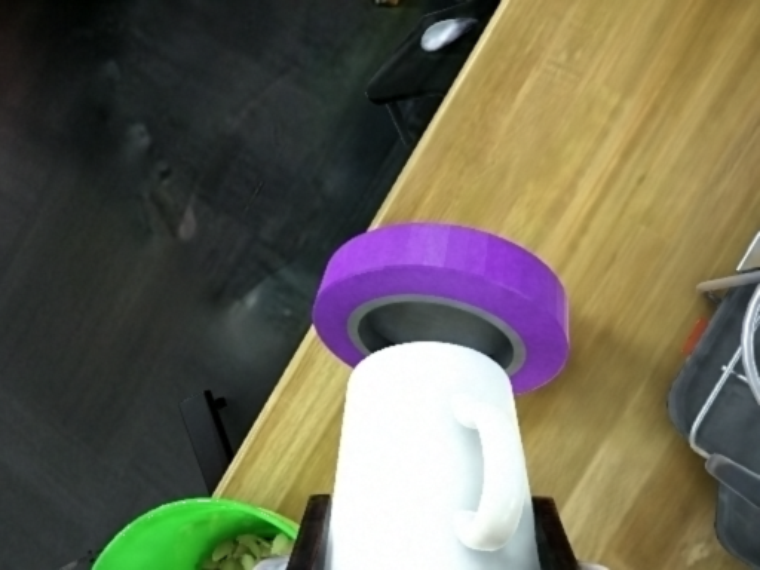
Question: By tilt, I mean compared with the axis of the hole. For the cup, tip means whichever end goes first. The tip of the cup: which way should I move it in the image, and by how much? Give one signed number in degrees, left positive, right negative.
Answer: -10°

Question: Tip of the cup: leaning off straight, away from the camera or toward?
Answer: Away
